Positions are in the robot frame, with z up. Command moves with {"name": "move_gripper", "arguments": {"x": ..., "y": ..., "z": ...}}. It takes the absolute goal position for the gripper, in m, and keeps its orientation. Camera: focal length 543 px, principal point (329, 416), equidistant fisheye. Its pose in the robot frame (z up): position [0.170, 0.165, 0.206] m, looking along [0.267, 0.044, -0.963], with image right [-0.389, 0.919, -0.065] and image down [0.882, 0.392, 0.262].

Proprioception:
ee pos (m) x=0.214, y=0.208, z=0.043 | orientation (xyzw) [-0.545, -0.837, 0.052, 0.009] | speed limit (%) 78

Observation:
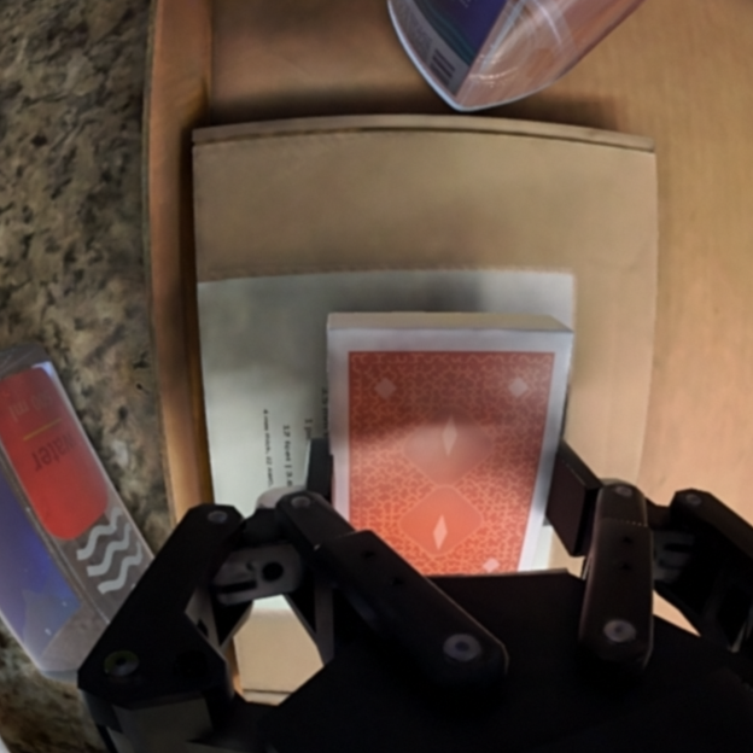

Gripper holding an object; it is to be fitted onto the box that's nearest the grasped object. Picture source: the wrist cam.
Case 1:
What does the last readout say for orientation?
[-0.545, -0.837, 0.052, 0.009]

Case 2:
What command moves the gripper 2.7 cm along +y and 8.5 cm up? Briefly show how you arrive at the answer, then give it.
Now at x=0.214, y=0.208, z=0.043
Move by x=0.000, y=0.027, z=0.085
x: 0.214 + 0.000 = 0.214
y: 0.208 + 0.027 = 0.235
z: 0.043 + 0.085 = 0.128
So: {"name": "move_gripper", "arguments": {"x": 0.214, "y": 0.235, "z": 0.128}}
